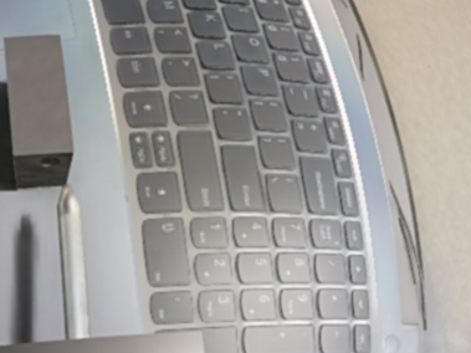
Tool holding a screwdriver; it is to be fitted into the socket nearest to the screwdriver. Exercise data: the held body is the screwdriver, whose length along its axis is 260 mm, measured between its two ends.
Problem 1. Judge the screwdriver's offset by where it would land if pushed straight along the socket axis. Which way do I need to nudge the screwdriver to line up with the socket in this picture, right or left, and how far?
Left, 5 mm

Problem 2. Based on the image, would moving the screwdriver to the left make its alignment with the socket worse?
No

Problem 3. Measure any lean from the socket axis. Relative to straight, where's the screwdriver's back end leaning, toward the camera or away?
It's leaning toward the camera.

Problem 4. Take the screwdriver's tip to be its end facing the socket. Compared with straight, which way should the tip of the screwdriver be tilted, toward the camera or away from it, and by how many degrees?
Toward the camera, 11°

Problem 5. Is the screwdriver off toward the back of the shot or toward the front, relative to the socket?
Toward the front

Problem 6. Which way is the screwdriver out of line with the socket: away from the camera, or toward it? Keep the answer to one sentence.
It is out of line toward the camera.

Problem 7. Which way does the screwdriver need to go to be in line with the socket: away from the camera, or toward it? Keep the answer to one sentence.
It needs to go away from the camera.
